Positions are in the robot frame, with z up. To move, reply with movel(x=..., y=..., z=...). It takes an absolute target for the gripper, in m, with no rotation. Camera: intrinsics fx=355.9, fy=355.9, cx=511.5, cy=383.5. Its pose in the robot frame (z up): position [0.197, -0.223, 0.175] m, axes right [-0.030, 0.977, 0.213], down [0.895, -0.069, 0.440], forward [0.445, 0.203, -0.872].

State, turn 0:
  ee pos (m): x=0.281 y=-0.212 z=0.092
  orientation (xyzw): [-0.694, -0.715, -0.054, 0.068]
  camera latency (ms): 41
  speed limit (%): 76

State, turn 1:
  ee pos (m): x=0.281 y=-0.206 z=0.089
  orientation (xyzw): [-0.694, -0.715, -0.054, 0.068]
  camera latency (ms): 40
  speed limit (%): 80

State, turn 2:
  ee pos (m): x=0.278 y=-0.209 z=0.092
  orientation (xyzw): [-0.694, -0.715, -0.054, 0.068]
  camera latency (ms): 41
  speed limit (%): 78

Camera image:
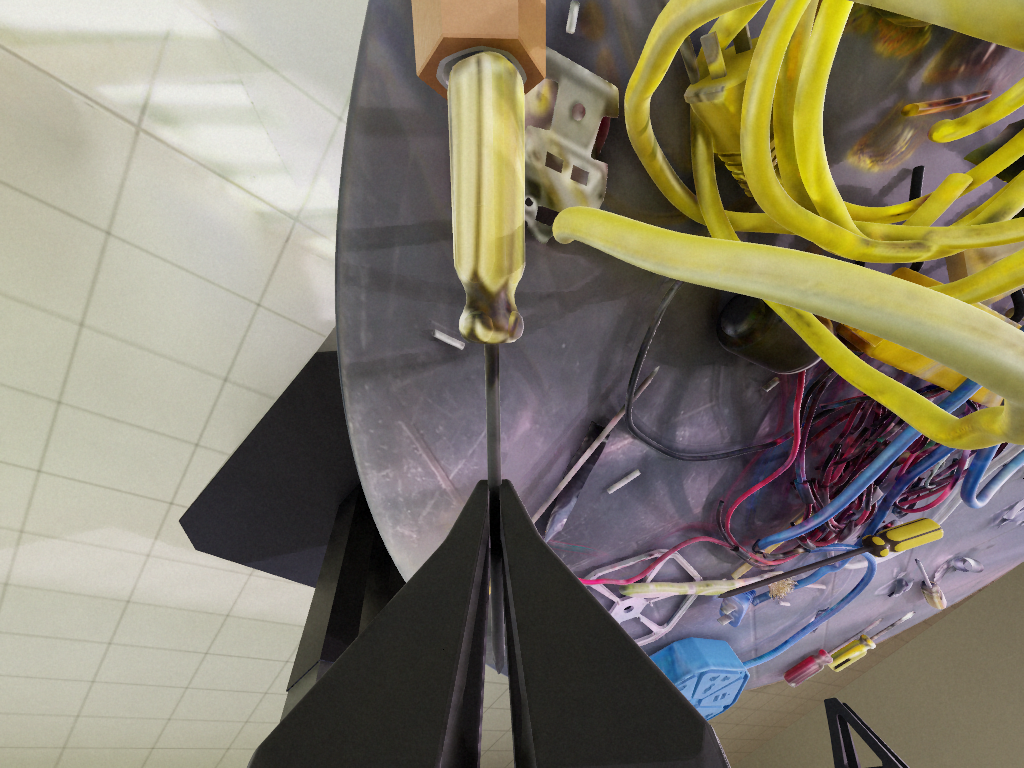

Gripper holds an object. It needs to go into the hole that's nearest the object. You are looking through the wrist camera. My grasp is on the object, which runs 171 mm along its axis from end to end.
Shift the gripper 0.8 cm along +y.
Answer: movel(x=0.278, y=-0.201, z=0.092)
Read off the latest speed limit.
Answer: 78%
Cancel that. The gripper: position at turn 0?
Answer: x=0.281 y=-0.212 z=0.092
